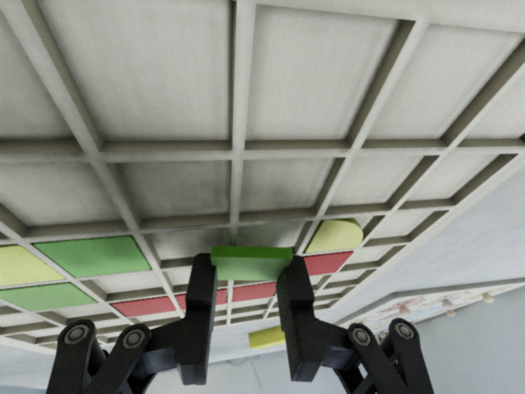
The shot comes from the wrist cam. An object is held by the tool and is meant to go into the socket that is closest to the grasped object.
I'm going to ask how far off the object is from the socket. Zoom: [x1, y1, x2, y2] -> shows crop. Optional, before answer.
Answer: [110, 90, 340, 320]
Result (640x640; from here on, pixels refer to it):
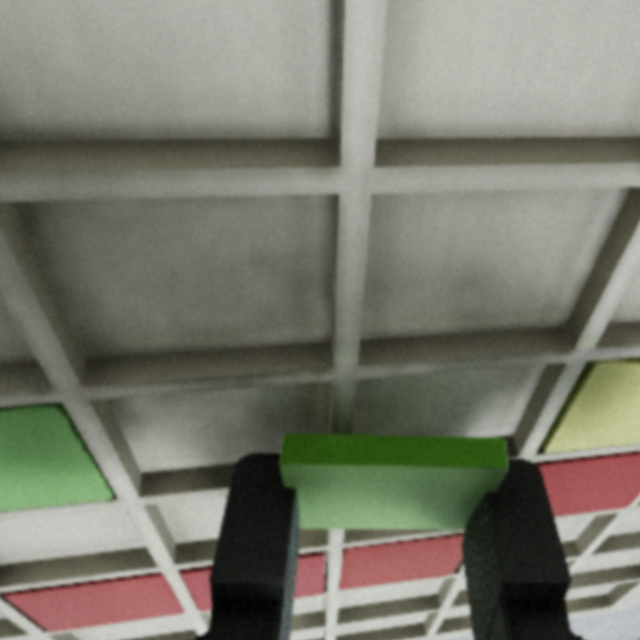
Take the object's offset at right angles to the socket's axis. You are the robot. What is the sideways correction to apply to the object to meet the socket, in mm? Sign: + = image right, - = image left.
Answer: +9 mm
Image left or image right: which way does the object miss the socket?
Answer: Image left
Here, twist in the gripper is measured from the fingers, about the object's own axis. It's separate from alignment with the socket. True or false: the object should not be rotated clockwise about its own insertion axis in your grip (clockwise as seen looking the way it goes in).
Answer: False
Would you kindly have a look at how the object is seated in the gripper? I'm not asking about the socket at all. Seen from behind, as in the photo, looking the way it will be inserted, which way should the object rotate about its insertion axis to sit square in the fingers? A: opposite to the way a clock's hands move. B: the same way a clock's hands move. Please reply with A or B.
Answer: B
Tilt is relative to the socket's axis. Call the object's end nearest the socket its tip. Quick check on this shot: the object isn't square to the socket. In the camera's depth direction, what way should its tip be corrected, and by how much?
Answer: Away from the camera, 3°
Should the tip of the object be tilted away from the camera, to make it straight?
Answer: Yes
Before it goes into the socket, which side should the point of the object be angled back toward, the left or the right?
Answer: It should be angled back toward the left.
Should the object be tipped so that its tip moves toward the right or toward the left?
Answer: Its tip should move toward the left.
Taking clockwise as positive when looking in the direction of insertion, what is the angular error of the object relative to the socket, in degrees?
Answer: -2°
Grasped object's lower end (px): (390, 474)
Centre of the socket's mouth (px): (449, 423)
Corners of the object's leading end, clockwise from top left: (281, 433), (507, 437), (472, 504), (296, 502)
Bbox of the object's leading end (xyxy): [281, 433, 507, 504]
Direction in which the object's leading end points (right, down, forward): [-0.02, -0.83, 0.56]
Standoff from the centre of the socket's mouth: 6 mm
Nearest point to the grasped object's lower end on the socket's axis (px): (457, 464)
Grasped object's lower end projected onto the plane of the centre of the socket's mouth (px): (384, 432)
